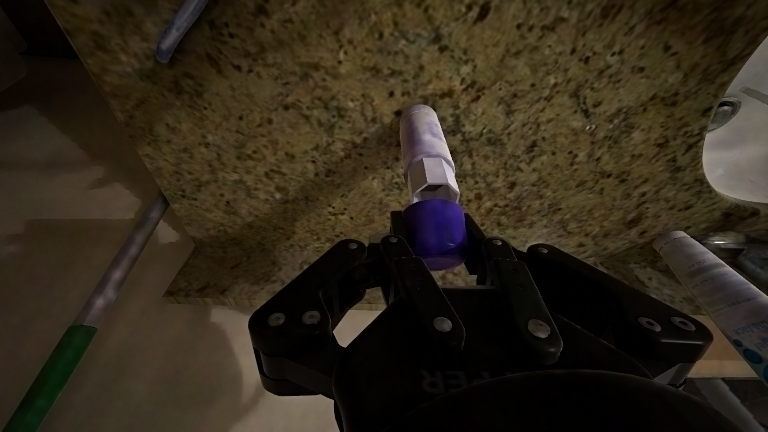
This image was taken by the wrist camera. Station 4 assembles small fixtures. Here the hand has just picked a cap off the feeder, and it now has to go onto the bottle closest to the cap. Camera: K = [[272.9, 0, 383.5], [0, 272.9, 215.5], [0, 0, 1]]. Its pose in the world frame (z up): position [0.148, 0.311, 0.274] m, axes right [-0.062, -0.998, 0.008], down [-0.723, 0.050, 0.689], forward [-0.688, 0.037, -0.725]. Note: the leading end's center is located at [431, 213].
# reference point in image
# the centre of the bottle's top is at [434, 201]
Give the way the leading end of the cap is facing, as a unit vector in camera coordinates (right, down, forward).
[0.00, -0.88, 0.47]
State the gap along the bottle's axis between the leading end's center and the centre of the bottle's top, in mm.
9.4 mm
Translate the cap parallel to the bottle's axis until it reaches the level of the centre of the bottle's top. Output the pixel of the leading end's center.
[429, 202]
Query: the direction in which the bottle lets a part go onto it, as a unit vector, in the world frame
[0.00, 0.00, -1.00]
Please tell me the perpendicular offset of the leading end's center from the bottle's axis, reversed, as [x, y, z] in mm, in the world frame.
[0.7, -3.2, 0.0]
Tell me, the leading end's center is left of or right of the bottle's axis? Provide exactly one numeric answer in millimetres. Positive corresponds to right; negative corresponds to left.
-3.3
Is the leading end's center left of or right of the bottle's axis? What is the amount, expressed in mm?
Left, 3.3 mm
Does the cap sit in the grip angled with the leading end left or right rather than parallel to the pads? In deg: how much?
Left, 1°
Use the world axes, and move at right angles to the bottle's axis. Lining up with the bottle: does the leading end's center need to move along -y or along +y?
-y
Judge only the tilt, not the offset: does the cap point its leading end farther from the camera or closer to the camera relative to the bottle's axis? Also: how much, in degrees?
Closer, 18°
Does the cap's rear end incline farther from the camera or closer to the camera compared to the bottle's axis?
Farther
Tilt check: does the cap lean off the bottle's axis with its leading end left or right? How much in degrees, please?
Right, 5°
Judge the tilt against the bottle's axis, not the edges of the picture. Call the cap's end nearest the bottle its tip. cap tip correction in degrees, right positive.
-5
